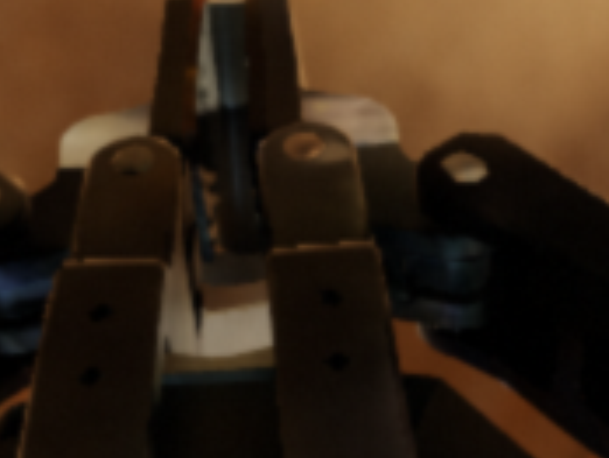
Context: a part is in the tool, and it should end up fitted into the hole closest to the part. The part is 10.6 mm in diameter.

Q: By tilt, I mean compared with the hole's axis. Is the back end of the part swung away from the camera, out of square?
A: No
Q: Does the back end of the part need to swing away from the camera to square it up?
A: Yes
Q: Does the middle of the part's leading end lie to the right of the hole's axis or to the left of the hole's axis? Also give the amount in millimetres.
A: right, 3 mm
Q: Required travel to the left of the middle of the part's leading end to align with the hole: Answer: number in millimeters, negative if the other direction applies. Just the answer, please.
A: 3
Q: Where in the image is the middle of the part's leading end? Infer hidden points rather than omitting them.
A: [249, 244]
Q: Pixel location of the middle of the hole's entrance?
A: [235, 267]
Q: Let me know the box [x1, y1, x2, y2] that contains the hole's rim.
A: [187, 249, 282, 286]
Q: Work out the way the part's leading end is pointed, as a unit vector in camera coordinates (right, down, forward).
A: [0.05, 0.96, 0.29]
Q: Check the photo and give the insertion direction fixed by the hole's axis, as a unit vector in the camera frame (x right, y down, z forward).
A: [0.06, 0.98, 0.19]
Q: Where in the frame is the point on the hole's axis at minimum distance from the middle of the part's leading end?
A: [233, 250]
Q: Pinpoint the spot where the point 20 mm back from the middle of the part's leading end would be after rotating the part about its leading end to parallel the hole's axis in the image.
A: [239, 126]
